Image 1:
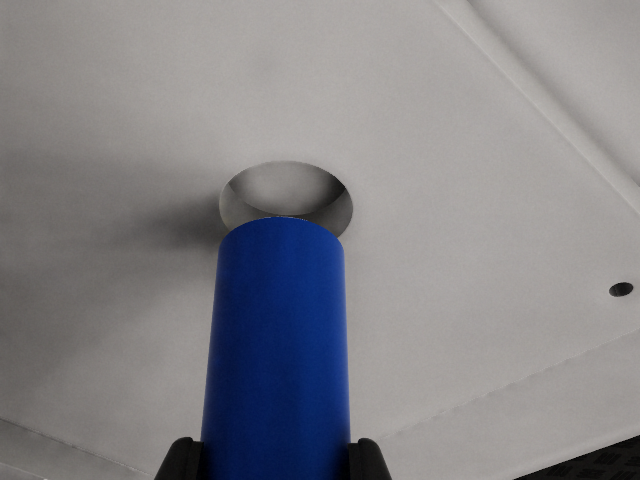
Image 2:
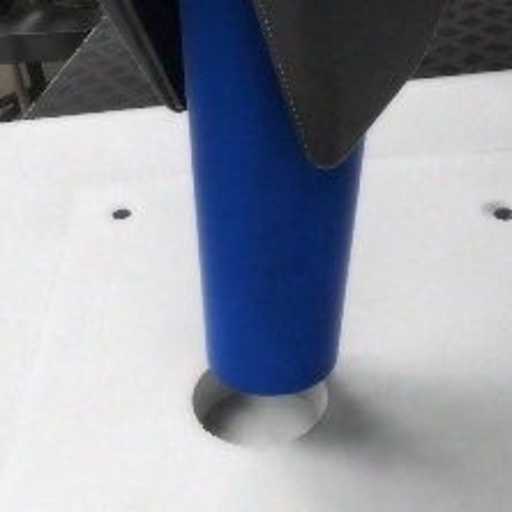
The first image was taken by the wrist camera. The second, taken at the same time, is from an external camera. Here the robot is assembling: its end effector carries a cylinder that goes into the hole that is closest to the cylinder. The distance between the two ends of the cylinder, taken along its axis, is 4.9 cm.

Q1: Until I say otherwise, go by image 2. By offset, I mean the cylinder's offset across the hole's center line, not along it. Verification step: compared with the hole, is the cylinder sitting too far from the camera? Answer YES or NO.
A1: YES

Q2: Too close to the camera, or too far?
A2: Too far.

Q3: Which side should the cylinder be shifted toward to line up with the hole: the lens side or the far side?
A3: the lens side

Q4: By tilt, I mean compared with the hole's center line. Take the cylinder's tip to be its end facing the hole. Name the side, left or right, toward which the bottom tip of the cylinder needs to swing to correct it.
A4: right

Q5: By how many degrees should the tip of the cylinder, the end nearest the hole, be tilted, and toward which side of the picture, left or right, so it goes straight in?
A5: 2° to the right

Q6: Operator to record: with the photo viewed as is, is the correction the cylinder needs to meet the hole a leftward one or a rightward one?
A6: Leftward

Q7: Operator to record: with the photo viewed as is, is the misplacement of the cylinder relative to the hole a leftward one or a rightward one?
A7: Rightward

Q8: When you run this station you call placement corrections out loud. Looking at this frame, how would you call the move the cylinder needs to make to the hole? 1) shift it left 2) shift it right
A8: 1

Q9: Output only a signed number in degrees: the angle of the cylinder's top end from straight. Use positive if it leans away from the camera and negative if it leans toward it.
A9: 3

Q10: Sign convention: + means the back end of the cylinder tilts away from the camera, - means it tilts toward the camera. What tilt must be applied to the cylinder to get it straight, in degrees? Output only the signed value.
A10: -3

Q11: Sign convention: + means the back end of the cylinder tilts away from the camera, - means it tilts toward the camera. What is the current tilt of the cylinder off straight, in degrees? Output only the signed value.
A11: +3
